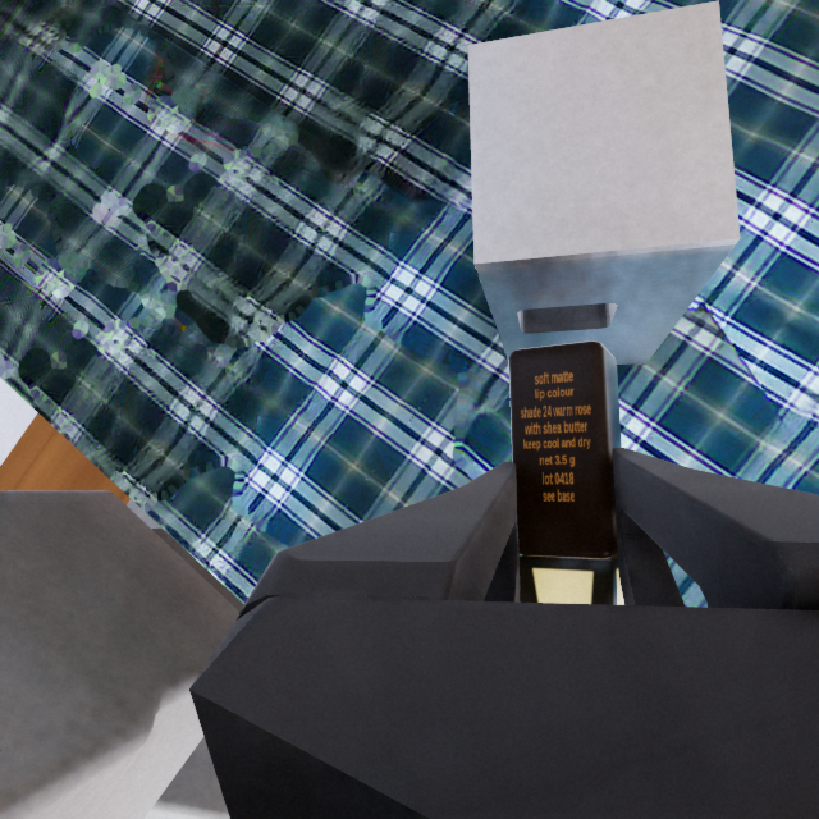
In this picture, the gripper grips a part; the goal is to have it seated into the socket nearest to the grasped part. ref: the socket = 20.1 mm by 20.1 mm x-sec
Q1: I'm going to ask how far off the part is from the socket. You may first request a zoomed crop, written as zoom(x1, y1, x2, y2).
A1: zoom(250, 120, 760, 630)
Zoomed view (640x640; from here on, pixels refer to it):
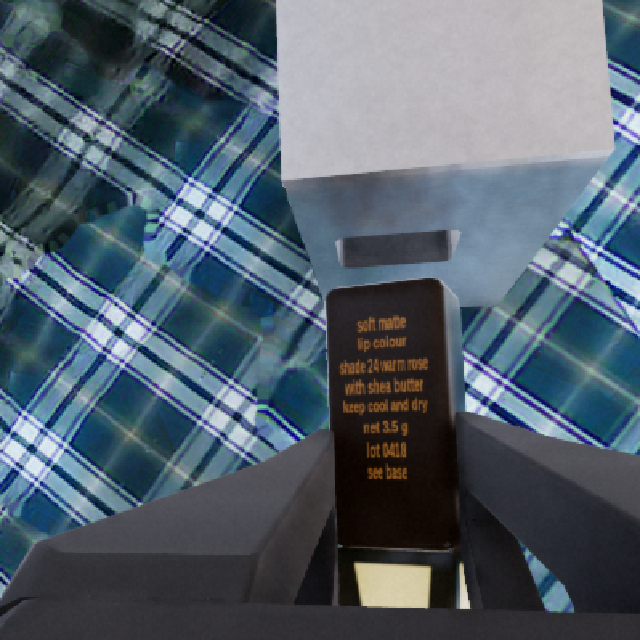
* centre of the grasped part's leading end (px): (393,290)
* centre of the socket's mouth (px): (396,250)
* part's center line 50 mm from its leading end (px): (407,594)
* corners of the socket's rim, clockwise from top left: (334,238), (462,228), (451,260), (340,268)
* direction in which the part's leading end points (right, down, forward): [-0.02, -0.99, 0.11]
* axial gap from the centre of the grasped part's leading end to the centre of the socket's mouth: 8 mm
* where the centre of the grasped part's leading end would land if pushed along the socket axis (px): (391,245)
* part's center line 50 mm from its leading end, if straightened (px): (407,596)

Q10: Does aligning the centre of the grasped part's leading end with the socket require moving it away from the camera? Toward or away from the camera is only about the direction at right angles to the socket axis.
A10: yes

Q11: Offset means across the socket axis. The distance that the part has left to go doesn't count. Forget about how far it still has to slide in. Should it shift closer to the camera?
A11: No

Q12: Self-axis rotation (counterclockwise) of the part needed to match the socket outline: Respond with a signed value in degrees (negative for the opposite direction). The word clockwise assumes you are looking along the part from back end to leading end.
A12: -14

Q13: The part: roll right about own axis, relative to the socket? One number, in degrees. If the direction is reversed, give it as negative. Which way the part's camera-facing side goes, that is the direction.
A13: -14

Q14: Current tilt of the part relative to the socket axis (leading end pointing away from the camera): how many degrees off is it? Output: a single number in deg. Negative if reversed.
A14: -1

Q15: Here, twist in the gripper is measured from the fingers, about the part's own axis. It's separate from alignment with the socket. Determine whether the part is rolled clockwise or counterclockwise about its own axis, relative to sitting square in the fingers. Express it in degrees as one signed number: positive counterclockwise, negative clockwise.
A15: 15

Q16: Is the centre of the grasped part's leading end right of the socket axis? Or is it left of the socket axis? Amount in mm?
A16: left, 1 mm

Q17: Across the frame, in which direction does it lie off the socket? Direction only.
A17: left

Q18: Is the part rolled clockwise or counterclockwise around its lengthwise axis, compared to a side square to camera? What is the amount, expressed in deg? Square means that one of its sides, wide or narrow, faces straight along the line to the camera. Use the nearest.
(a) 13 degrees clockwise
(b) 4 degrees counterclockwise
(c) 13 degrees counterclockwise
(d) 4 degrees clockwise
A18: c
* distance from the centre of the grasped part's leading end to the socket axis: 4 mm
